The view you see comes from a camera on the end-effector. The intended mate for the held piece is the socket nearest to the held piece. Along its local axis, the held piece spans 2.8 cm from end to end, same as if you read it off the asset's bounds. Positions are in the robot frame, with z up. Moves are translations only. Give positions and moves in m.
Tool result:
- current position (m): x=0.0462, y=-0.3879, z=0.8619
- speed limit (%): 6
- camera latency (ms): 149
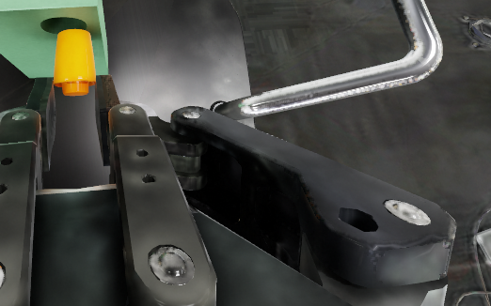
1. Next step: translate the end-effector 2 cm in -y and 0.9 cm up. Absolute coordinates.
x=0.0462, y=-0.4079, z=0.8709
